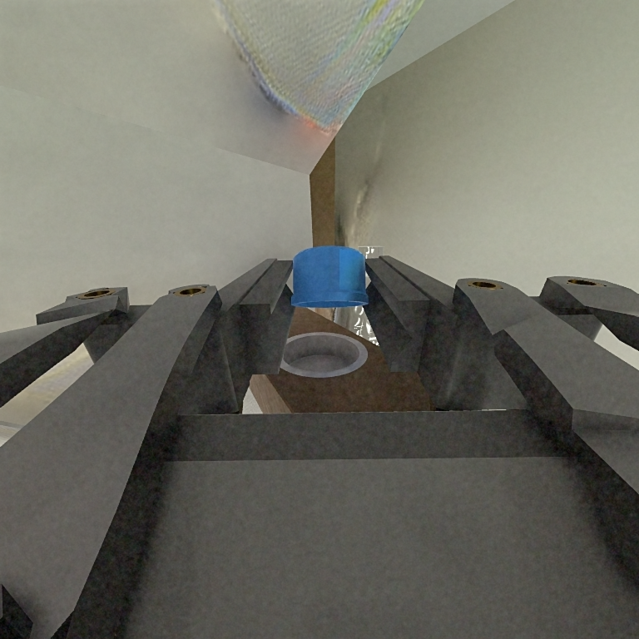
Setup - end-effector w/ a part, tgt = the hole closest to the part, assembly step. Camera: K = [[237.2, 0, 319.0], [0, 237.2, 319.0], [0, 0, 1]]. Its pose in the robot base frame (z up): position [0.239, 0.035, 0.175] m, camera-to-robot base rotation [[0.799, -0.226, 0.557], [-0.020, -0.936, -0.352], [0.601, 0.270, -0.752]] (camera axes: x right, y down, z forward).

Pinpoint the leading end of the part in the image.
(329, 304)
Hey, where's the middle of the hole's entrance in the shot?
(320, 350)
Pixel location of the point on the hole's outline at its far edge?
(320, 335)
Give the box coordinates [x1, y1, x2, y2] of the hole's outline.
[281, 335, 359, 371]
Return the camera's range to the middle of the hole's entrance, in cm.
11.5 cm
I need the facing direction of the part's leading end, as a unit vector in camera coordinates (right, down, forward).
[0.01, 1.00, -0.03]
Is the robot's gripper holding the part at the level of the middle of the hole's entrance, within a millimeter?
no
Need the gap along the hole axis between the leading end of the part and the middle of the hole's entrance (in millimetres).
24.3 mm
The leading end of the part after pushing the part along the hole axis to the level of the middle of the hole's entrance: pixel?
(329, 354)
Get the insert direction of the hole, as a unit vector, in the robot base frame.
[-0.01, -1.00, 0.00]
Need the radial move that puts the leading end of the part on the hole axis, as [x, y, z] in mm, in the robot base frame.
[-0.8, 0.0, -5.8]
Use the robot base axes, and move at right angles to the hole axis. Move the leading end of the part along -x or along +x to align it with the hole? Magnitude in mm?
-x, 0.8 mm
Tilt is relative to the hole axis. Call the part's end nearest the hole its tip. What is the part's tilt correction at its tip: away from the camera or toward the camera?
The tip needs 22° away from the camera.
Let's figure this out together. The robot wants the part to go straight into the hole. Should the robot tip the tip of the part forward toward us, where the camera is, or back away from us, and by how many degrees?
Back away from us, 22 degrees.
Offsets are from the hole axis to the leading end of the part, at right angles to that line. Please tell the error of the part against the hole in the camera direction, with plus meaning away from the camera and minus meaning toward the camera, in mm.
-4.1 mm
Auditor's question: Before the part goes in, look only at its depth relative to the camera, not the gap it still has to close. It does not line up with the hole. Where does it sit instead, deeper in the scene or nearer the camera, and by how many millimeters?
Nearer the camera, 4.1 mm
